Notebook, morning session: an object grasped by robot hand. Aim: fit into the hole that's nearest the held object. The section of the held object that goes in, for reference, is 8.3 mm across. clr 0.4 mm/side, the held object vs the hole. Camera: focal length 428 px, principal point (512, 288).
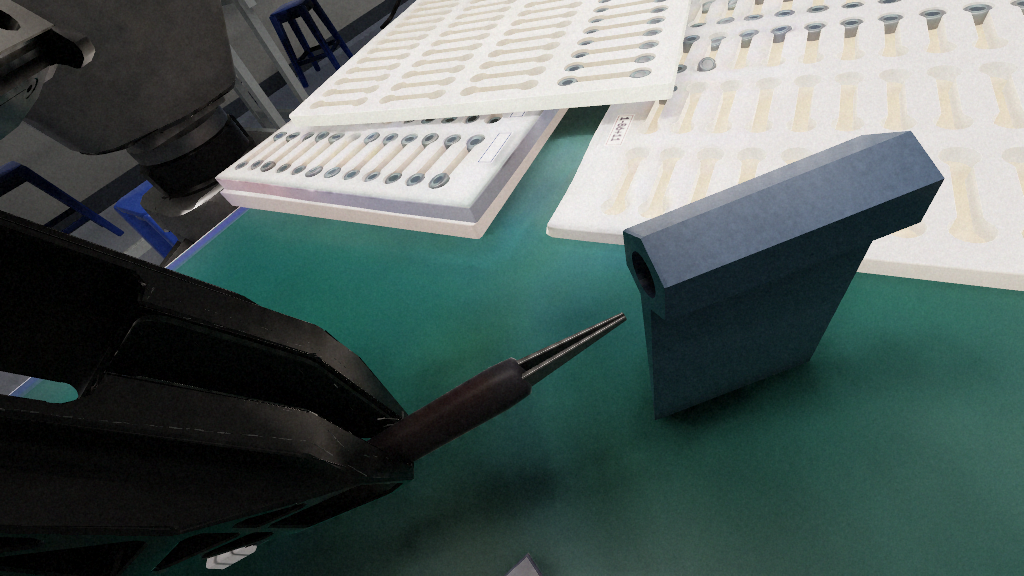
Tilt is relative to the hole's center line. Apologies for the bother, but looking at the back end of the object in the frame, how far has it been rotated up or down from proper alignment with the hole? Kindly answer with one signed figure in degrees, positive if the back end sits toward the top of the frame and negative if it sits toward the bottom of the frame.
-9°
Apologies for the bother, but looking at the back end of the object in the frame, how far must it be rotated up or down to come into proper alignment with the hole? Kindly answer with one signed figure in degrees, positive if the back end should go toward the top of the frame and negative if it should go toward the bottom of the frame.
+9°
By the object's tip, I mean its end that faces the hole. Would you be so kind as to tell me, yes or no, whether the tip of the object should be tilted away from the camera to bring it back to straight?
Yes
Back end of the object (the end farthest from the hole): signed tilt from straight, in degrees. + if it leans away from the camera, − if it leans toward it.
11°
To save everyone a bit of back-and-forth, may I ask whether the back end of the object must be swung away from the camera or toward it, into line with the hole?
Toward
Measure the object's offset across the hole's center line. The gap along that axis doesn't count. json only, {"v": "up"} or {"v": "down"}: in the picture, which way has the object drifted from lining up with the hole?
{"v": "down"}
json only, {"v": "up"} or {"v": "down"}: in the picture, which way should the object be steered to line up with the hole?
{"v": "up"}
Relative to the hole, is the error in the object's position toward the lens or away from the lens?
Away from the lens
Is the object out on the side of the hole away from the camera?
Yes
